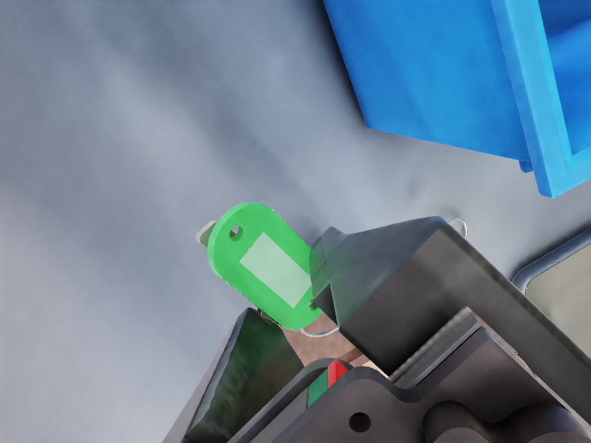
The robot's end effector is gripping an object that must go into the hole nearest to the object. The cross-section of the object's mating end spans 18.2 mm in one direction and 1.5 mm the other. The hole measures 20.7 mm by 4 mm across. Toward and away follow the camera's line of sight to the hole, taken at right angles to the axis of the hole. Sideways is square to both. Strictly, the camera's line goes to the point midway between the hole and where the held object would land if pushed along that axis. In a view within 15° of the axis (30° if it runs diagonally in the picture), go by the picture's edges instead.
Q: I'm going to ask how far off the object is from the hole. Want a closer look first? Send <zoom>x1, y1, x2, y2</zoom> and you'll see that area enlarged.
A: <zoom>170, 133, 480, 443</zoom>
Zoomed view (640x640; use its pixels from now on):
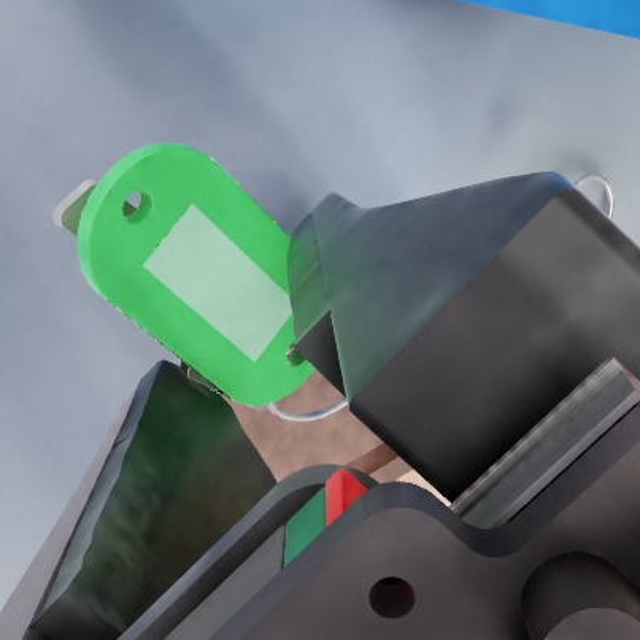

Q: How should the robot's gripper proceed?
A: Roll the object 10° clockwise, as seen from its back end. Move the object 9.7 mm down in the image and 2.5 mm away from the camera. Then guide it straight in.

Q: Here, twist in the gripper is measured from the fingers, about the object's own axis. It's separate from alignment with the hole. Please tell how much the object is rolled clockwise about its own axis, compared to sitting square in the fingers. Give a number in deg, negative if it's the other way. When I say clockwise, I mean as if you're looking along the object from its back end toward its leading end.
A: 0

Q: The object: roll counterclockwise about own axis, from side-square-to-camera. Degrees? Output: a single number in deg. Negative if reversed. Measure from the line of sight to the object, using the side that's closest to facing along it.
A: -14

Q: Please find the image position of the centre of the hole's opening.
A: [344, 477]

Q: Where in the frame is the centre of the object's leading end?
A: [350, 400]

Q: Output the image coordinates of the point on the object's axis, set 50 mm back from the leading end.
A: [153, 234]

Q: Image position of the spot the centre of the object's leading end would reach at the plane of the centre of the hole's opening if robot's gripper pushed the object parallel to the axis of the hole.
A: [392, 438]
